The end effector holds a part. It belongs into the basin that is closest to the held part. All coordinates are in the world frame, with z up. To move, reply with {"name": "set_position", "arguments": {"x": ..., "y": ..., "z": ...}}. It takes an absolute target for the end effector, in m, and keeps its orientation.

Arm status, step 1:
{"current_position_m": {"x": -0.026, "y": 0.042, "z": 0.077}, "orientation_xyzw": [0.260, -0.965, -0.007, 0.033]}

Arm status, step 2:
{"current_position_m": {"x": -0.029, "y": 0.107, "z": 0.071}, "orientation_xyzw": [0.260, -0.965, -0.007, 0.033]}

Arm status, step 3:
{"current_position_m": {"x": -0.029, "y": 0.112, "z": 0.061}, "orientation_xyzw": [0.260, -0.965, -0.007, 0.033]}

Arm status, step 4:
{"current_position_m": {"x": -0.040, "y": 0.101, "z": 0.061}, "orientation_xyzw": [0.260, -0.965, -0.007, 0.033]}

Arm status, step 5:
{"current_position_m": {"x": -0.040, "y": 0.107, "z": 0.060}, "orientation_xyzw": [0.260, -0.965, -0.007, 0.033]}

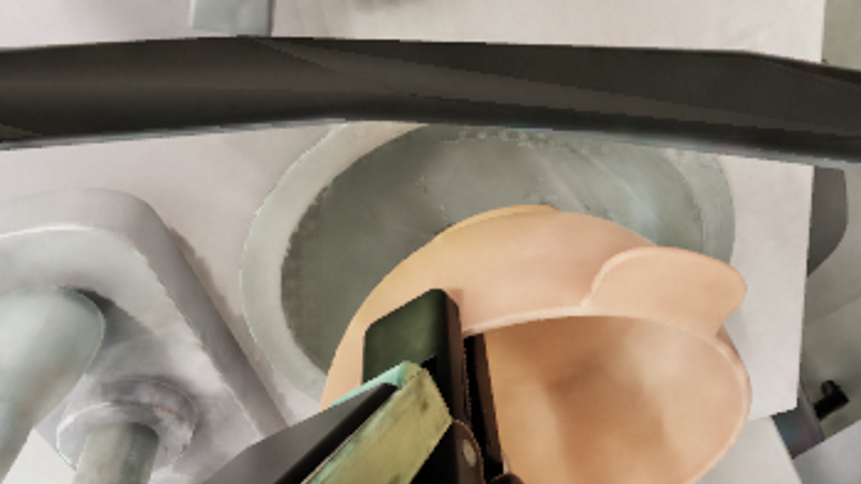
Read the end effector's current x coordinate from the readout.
-0.040 m

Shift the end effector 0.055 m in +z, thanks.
{"name": "set_position", "arguments": {"x": -0.040, "y": 0.107, "z": 0.115}}

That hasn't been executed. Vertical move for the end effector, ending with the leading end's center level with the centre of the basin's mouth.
{"name": "set_position", "arguments": {"x": -0.040, "y": 0.107, "z": 0.053}}
